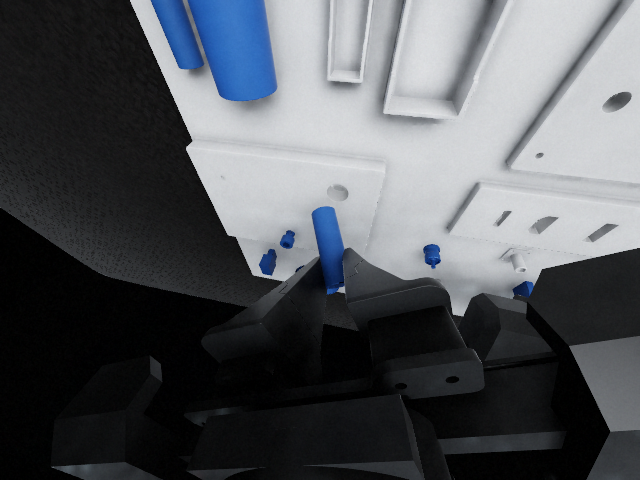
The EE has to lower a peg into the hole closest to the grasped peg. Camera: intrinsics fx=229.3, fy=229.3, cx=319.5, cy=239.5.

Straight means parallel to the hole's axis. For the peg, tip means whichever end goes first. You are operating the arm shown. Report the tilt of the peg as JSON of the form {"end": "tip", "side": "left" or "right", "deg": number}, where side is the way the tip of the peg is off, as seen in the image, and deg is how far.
{"end": "tip", "side": "left", "deg": 25}

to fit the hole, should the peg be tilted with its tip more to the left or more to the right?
right

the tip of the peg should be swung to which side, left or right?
right

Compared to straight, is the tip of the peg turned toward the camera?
Yes

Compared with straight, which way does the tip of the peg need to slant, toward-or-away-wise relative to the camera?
Away from the camera

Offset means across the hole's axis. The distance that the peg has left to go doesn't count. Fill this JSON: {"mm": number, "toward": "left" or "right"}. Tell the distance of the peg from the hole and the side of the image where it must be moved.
{"mm": 6.4, "toward": "right"}

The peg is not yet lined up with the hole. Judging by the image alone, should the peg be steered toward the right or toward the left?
Toward the right

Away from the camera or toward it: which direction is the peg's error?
Toward the camera.

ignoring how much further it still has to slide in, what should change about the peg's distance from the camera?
make it farther

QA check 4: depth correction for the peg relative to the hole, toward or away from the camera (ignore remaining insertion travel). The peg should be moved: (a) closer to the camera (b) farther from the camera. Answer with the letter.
b
